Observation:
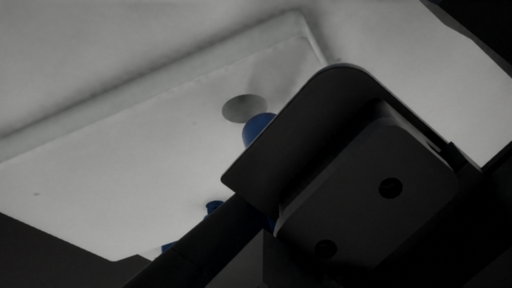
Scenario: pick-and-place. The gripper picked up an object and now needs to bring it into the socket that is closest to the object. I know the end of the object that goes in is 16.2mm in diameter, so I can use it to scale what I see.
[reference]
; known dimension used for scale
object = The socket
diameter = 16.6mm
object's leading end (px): (264, 132)
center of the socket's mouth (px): (245, 109)
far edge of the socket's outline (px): (247, 122)
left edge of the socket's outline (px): (222, 113)
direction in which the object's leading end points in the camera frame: [-0.19, -0.51, 0.84]
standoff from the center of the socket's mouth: 12.6 mm
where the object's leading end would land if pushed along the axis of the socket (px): (258, 103)

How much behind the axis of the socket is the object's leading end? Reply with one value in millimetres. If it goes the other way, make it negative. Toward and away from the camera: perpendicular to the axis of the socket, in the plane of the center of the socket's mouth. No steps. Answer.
-1.7

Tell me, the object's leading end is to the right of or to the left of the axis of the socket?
right

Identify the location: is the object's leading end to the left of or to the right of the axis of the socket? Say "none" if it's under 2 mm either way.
right

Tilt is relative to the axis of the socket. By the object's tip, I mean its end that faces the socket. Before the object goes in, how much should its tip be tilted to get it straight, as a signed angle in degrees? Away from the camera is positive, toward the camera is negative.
-24.4°

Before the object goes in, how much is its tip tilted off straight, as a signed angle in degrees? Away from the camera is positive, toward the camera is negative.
+24.4°

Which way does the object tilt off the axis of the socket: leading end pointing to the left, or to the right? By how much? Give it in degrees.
5.5 degrees left

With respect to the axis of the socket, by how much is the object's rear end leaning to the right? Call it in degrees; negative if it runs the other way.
5.5
